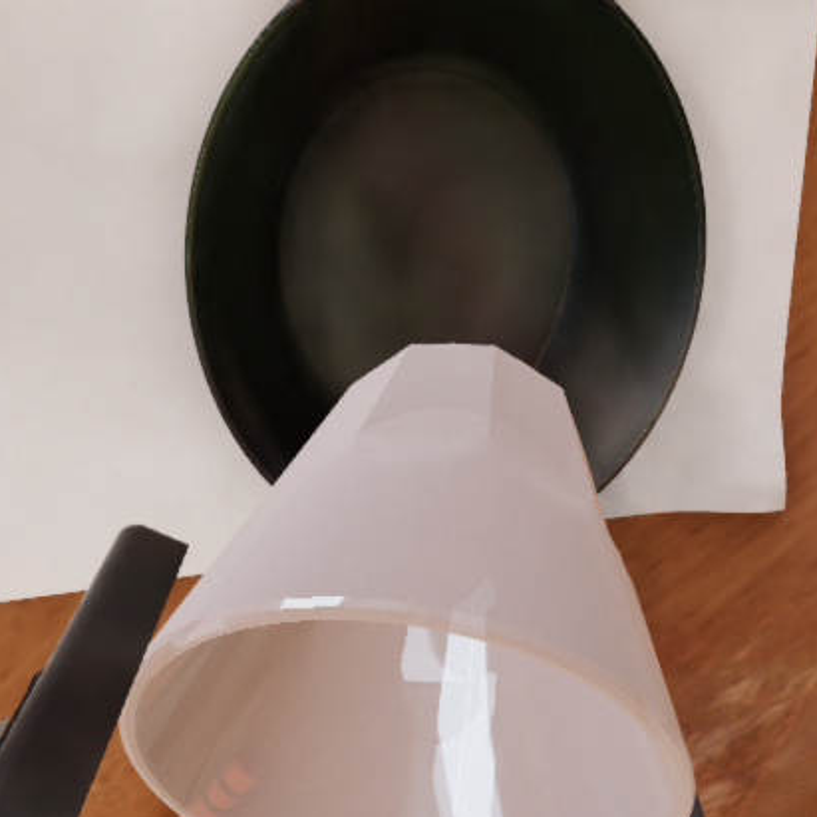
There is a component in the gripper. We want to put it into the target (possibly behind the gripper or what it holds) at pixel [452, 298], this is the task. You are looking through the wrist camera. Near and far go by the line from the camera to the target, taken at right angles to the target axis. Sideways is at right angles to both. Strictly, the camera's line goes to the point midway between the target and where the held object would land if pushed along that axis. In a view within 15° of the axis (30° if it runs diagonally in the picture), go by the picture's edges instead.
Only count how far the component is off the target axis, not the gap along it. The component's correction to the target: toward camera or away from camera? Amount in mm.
Toward camera, 14.5 mm.
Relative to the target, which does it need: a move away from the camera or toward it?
toward
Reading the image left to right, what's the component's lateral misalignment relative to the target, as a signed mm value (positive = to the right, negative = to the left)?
-9.5 mm
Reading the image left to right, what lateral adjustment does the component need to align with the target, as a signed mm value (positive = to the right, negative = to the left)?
+9.5 mm
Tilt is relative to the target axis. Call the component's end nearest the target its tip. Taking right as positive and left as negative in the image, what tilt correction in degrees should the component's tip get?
-22°
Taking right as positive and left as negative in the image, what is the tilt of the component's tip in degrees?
22°
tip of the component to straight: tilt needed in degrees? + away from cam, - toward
+10°
